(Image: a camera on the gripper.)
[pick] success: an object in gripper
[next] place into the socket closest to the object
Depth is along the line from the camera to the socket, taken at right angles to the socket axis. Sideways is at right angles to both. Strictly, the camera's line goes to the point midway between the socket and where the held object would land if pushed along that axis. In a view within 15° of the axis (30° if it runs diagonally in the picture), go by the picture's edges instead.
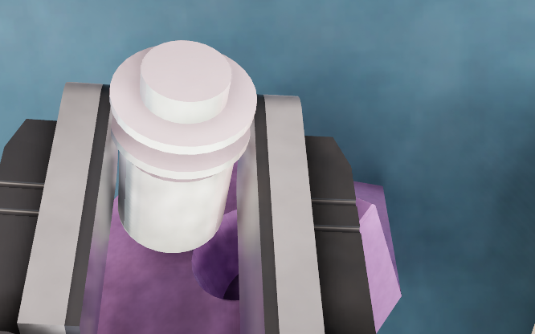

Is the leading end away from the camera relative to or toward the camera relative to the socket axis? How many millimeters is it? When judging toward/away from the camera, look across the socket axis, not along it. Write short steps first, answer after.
Leading end at (170, 213), socket at (243, 251)
Gap along the axis ≈ 10.0 mm
Pushed straight in, it lands at (191, 248)
Its miss has a component of 28.3 px away from the camera
Scale that way ≈ 4.59 px/mm
Offset = 28.3 / 4.59 = 6.2 mm
Answer: 6.2 mm away

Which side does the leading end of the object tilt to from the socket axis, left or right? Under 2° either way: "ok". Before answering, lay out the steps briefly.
Leading end at (170, 213)
30 mm back along its center line: (185, 78)
If it were straight, that would be at (90, 80)
The difference has a component of 83.5 px right
At about 7.46 px/mm, that's 83.5 / 7.46 = 11.2 mm
Its tail end leans asin(11.2 / 30) = 22° that way, so its leading end points left
Answer: Left

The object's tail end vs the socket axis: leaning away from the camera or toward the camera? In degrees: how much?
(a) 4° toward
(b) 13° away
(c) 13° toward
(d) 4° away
c
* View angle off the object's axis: 37°
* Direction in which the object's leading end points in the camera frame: [-0.11, 0.69, 0.72]
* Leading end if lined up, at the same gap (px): (225, 215)
